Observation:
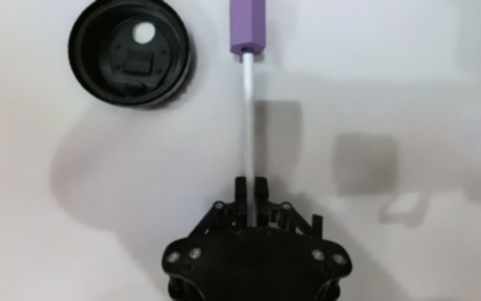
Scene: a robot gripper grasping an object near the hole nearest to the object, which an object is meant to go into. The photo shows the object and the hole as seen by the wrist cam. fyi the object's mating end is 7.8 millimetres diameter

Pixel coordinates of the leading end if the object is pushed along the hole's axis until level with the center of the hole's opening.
(248, 49)
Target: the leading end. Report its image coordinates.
(248, 55)
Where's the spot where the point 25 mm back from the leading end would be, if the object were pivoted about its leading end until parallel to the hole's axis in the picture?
(248, 89)
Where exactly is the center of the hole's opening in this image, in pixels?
(247, 50)
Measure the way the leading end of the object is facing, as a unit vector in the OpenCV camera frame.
[-0.01, -1.00, -0.04]
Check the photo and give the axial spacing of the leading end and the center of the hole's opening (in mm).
4.3
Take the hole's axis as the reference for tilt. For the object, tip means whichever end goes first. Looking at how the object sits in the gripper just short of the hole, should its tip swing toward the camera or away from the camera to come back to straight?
Its tip should swing 2° away from the camera.
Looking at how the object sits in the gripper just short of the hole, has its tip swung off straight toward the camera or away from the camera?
Its tip has swung 2° toward the camera.
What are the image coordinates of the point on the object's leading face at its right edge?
(253, 54)
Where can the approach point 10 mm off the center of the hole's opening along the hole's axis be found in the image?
(247, 63)
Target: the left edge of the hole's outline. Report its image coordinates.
(240, 50)
